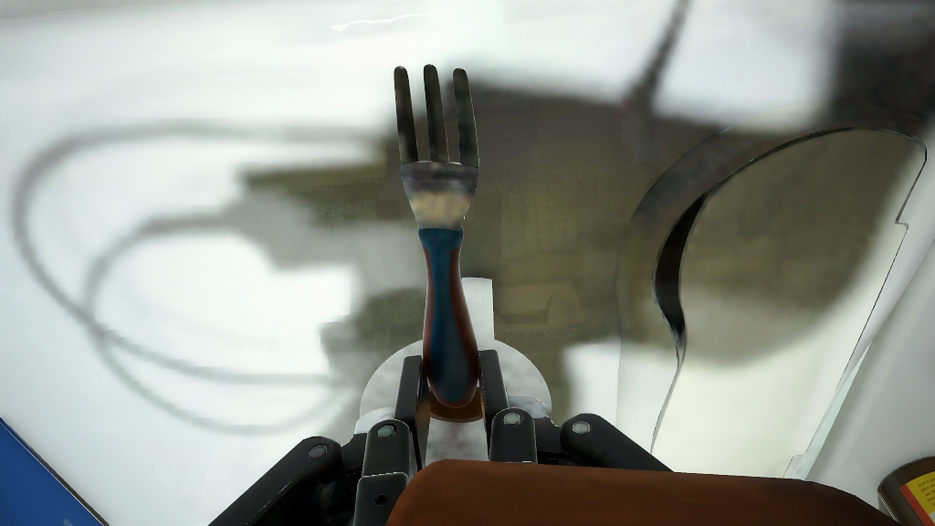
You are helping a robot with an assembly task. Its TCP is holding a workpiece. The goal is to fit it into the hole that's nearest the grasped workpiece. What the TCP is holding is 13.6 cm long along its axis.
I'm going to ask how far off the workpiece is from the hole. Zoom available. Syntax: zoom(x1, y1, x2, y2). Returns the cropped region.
zoom(320, 240, 580, 500)
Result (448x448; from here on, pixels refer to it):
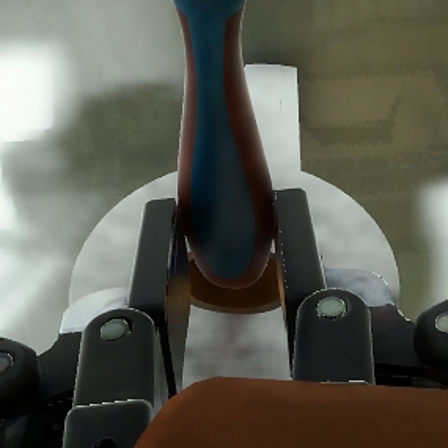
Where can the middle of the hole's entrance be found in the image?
(234, 278)
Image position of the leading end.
(232, 282)
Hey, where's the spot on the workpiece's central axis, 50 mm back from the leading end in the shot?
(221, 133)
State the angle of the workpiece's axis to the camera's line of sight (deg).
33.1°
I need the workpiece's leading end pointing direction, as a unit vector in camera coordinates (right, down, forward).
[0.02, 0.73, 0.69]
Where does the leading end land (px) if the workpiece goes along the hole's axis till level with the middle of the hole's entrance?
(232, 290)
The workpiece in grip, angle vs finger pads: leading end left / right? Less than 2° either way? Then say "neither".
Left
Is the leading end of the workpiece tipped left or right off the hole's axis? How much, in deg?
Right, 0.3°
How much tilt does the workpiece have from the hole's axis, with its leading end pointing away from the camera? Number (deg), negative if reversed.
+4.3
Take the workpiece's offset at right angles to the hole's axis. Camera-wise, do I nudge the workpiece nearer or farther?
farther
